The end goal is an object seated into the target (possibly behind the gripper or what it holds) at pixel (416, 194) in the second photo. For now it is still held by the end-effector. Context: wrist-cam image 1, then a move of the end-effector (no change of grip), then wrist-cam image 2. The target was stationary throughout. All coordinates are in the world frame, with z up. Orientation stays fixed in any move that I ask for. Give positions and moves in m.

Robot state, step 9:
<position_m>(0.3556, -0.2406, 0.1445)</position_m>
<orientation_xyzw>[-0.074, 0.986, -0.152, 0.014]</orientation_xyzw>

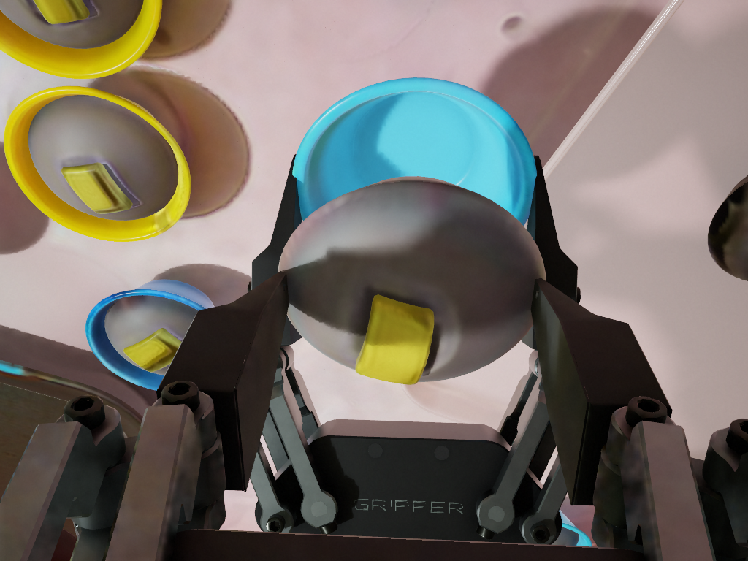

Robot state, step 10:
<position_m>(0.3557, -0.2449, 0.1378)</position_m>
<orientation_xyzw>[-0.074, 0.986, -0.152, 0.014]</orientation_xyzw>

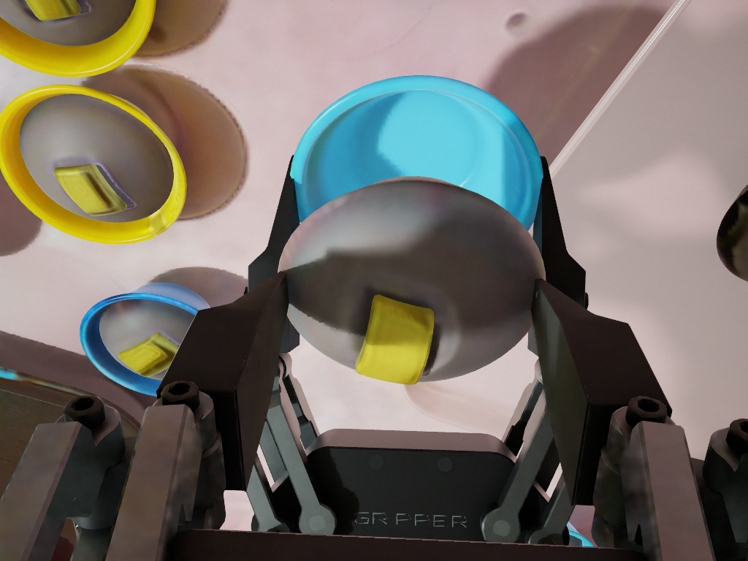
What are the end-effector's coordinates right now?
(0.3557, -0.2449, 0.1378)

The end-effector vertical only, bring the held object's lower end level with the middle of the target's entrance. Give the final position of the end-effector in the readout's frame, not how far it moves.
(0.3557, -0.2449, 0.1002)
